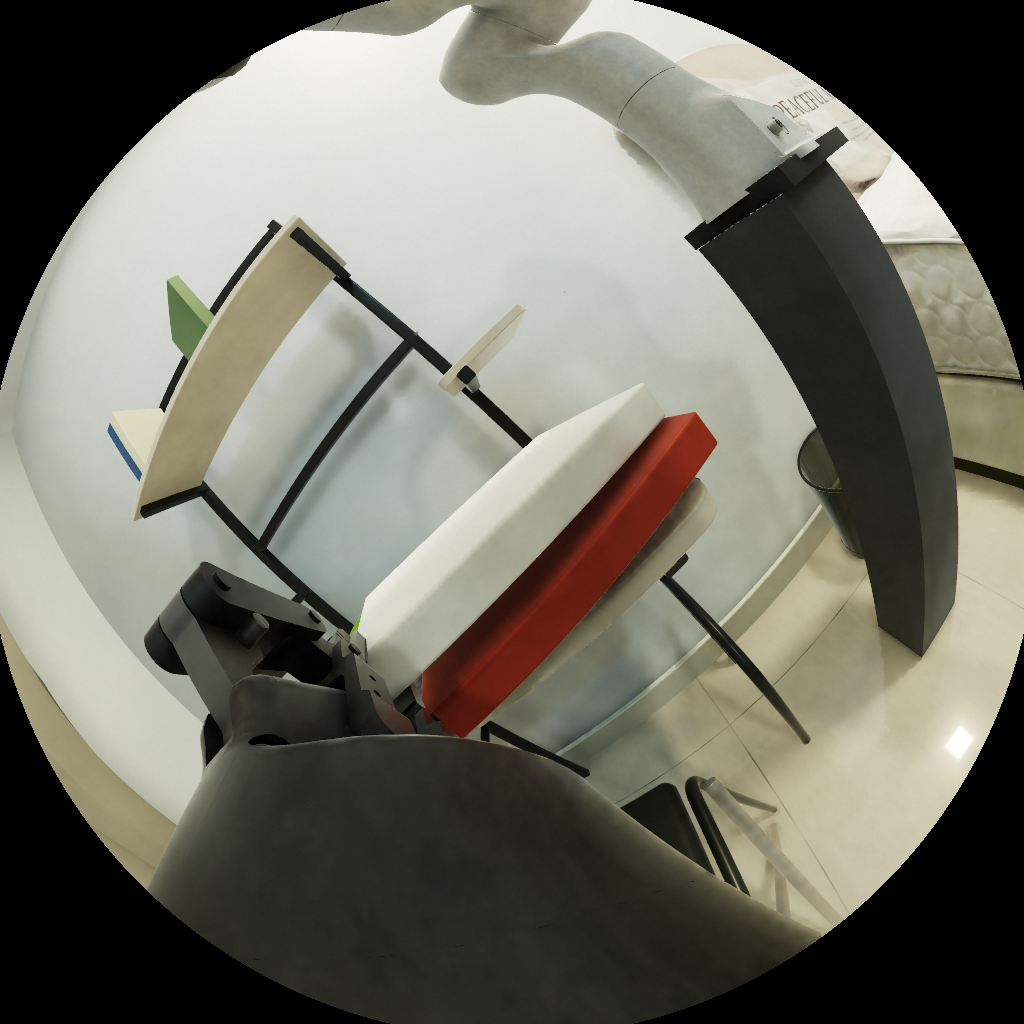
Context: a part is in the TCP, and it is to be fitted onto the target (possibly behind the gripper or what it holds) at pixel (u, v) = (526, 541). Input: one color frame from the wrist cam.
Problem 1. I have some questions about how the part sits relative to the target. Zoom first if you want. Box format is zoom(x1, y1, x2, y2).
zoom(350, 430, 890, 970)
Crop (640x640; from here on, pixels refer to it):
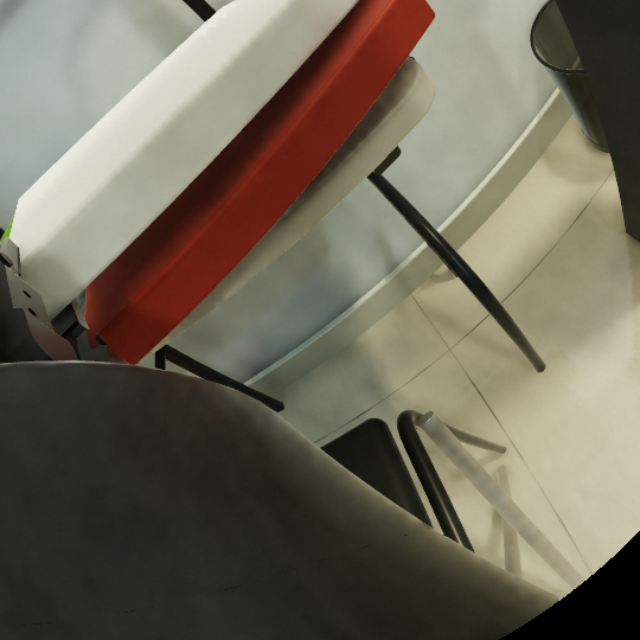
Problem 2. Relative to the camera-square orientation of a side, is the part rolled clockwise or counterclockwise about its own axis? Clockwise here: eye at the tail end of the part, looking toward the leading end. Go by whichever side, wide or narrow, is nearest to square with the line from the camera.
Counterclockwise
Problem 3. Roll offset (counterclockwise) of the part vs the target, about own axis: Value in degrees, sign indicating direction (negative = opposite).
+11
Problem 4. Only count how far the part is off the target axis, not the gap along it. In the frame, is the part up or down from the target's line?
It's down from the line in the frame.
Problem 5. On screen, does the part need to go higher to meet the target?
Yes
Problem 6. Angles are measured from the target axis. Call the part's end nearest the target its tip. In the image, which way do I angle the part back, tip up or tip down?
Tip up
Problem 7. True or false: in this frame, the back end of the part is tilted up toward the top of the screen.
True
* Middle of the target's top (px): (209, 131)
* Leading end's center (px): (178, 126)
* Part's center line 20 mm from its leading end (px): (153, 98)
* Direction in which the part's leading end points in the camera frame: [0.64, 0.74, 0.21]
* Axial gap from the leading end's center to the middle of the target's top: 14.3 mm
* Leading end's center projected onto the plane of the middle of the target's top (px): (197, 144)
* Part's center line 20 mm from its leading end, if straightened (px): (149, 101)
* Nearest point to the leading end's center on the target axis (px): (190, 114)
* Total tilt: 6°
